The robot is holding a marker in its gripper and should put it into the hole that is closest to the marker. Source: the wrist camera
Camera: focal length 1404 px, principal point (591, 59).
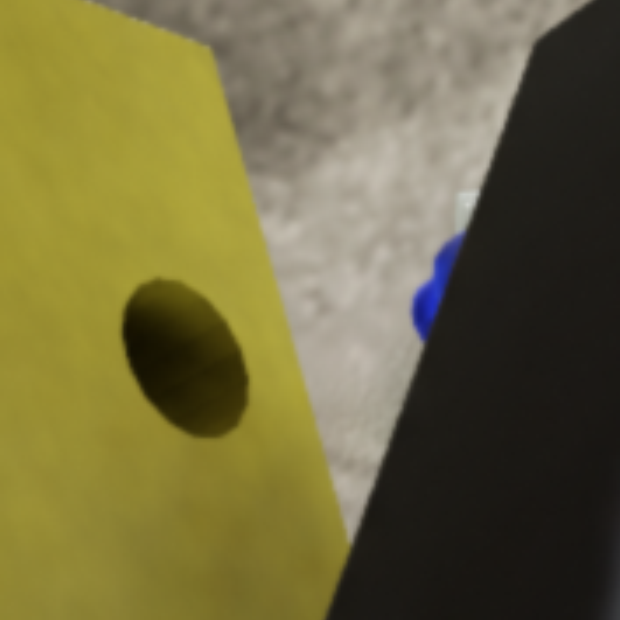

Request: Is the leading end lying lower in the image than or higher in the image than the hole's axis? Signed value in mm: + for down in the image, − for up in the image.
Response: 7.7
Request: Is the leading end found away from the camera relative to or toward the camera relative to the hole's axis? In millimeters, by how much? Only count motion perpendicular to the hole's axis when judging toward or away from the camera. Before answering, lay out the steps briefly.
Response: Leading end at (443, 319), hole at (188, 356)
Gap along the axis ≈ 19.6 mm
Pushed straight in, it lands at (262, 419)
Its miss has a component of 35.9 px away from the camera
Scale that way ≈ 7.27 px/mm
Offset = 35.9 / 7.27 = 4.9 mm
Answer: 4.9 mm away
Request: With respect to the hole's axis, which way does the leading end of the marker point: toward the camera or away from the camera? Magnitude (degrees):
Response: 18° away
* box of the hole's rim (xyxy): [121, 279, 248, 437]
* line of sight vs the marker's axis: 45°
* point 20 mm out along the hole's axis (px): (375, 247)
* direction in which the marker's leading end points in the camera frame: [-0.68, 0.47, 0.56]
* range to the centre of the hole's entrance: 12.4 cm
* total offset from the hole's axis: 9.1 mm
